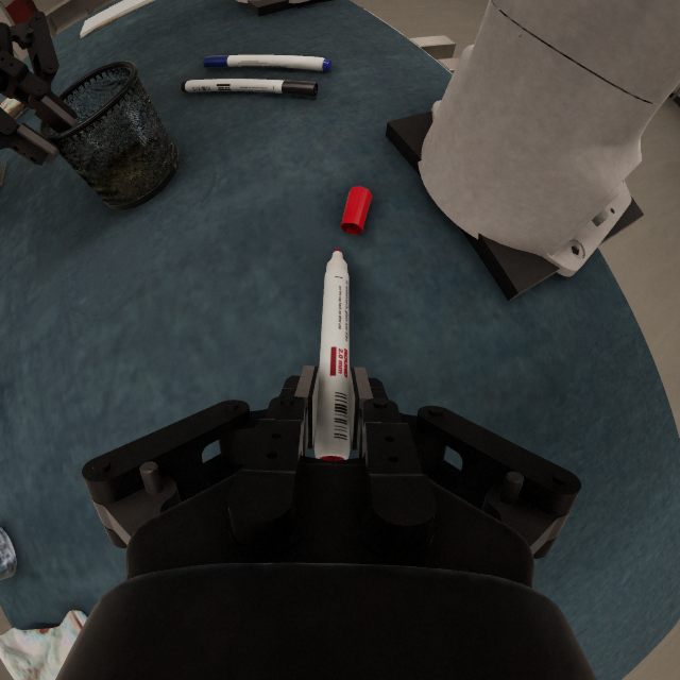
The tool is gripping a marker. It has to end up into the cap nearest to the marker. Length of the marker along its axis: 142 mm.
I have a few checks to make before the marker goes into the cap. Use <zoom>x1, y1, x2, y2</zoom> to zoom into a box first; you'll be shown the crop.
<zoom>290, 200, 400, 310</zoom>
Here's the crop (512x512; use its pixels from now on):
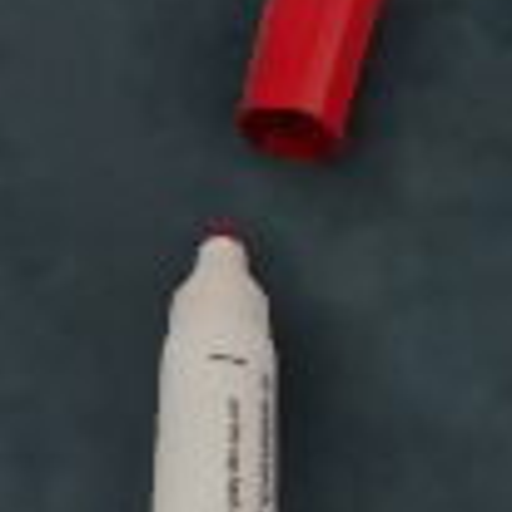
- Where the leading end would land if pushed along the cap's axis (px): (252, 118)
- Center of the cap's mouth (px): (287, 133)
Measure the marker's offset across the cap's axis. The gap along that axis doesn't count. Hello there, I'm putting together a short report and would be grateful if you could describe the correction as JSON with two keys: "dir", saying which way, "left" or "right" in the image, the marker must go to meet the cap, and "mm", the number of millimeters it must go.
{"dir": "right", "mm": 5}
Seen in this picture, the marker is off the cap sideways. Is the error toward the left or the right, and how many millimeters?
Toward the left, 5 mm
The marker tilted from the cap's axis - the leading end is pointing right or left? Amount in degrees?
Left, 9 deg
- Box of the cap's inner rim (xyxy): [242, 107, 331, 158]
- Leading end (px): (222, 228)
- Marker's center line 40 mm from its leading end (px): (216, 433)
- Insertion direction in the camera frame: [0.23, -0.95, 0.23]
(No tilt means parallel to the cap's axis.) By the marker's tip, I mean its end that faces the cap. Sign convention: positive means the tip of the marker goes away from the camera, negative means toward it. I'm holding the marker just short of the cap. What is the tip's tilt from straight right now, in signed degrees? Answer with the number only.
23
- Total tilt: 25 deg
